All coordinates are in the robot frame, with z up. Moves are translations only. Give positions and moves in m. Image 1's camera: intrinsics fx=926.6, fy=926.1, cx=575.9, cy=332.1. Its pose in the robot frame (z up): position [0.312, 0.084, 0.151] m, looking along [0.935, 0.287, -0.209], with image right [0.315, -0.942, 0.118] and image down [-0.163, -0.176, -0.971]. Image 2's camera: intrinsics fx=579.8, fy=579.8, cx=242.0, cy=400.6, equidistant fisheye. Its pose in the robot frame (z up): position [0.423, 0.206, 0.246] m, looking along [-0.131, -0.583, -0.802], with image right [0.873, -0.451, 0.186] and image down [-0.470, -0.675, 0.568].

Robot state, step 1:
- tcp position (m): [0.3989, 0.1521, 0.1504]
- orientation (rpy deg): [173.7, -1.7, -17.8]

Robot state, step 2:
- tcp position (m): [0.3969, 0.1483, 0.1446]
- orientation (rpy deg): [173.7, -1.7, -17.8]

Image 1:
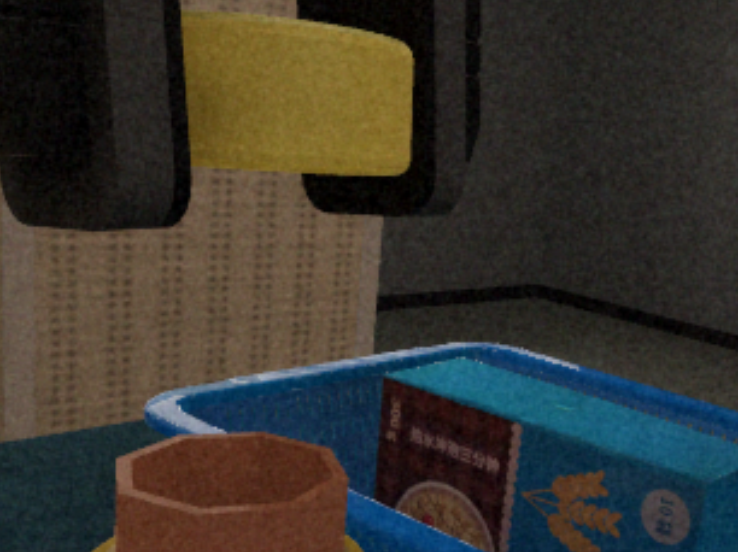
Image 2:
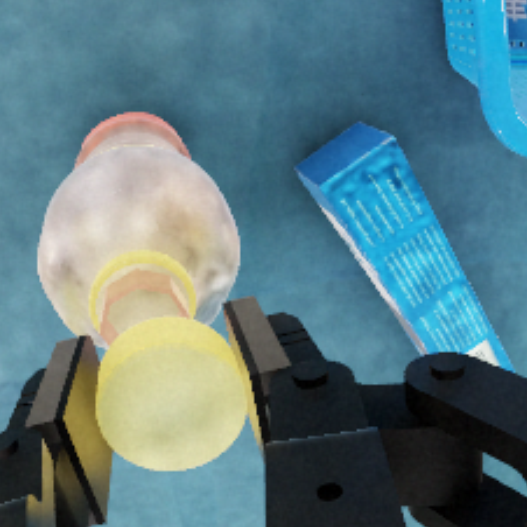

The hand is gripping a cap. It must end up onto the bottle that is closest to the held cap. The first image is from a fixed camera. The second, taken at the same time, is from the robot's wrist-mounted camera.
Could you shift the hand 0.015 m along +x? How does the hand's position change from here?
[0.0150, 0.0000, 0.0000]
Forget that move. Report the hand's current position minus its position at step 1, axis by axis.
[-0.0020, -0.0038, -0.0058]
